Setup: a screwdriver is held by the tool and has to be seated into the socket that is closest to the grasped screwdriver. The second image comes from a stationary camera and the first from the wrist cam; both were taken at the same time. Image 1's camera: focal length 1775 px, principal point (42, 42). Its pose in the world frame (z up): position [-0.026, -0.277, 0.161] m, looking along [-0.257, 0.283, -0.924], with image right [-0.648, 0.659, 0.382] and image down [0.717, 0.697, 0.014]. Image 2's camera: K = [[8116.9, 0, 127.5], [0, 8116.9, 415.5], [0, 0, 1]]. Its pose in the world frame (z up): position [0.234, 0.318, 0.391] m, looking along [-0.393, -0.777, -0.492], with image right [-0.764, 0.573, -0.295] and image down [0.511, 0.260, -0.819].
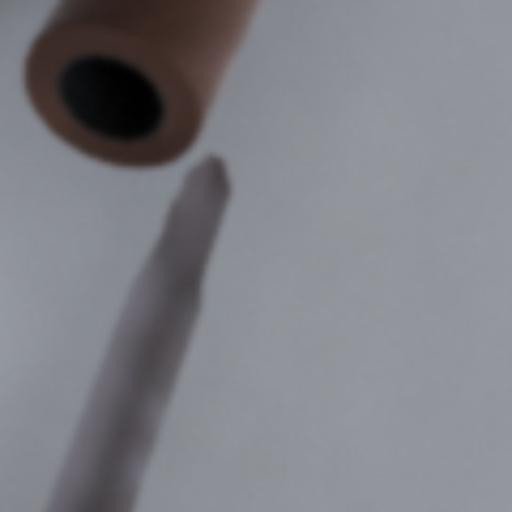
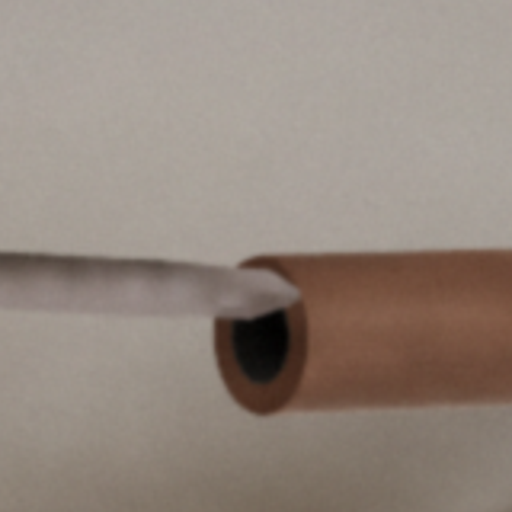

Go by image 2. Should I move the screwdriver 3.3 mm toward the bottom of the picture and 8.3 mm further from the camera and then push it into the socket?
No. Tilt the screwdriver's tail end 3° toward the bottom of the picture and 2° further from the camera, pivoting on its leading end. Then make that move, and push it straight in.

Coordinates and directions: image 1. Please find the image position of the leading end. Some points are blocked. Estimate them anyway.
(215, 159)

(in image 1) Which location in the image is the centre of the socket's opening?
(110, 98)

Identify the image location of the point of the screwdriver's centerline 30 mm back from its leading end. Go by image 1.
(96, 489)

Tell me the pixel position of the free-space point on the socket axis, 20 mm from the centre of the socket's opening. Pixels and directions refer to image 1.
(7, 293)

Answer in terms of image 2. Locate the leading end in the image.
(297, 296)

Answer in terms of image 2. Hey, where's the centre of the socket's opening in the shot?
(260, 335)

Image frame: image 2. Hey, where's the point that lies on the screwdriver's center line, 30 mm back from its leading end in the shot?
(24, 283)

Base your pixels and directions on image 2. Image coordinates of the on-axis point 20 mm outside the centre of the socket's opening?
(76, 341)

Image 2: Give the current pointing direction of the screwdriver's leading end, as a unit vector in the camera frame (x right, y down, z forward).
[0.79, 0.03, 0.62]

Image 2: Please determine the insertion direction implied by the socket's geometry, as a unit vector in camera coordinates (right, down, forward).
[0.81, -0.03, 0.59]

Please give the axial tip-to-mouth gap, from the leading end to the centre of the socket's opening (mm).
2.0 mm

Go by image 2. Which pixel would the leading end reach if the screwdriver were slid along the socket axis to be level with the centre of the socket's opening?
(316, 295)

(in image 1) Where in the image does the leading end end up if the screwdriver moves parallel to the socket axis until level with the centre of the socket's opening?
(223, 140)
